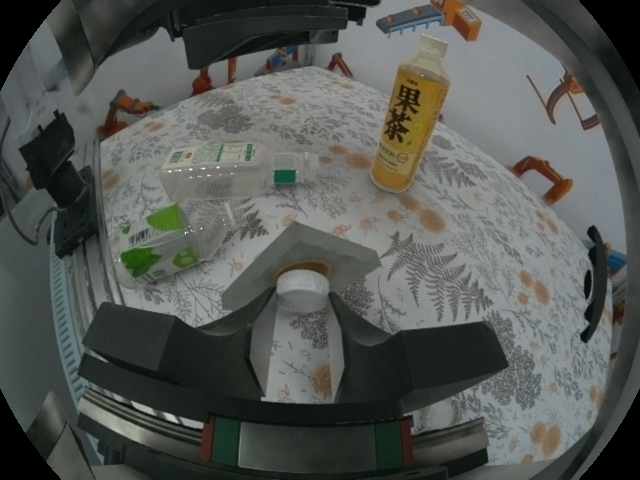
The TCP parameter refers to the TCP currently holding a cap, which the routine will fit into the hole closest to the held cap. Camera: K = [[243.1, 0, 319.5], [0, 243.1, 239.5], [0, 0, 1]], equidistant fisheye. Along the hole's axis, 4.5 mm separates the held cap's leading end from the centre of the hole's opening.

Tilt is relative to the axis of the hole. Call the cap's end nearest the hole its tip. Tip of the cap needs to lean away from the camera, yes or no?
No
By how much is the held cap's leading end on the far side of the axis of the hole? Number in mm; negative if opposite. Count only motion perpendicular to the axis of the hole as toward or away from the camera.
+3
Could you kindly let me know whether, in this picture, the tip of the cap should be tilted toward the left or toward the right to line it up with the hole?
The tip should be tilted toward the left.
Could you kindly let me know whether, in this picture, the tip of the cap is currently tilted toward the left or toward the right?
The tip is tilted toward the right.
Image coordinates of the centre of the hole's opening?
[302, 275]
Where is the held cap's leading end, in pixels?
[303, 284]
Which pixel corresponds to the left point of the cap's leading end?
[278, 284]
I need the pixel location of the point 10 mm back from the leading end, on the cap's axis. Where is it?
[302, 297]
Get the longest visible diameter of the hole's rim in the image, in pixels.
53 px
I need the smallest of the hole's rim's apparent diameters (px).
23 px
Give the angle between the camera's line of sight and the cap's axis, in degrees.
59 deg
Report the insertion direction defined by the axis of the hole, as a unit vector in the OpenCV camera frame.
[-0.22, -0.81, 0.54]
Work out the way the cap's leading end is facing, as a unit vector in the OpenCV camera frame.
[0.01, -0.75, 0.67]
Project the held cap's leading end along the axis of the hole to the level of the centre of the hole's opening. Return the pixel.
[301, 277]
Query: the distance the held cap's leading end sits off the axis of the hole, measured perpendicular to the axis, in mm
3 mm
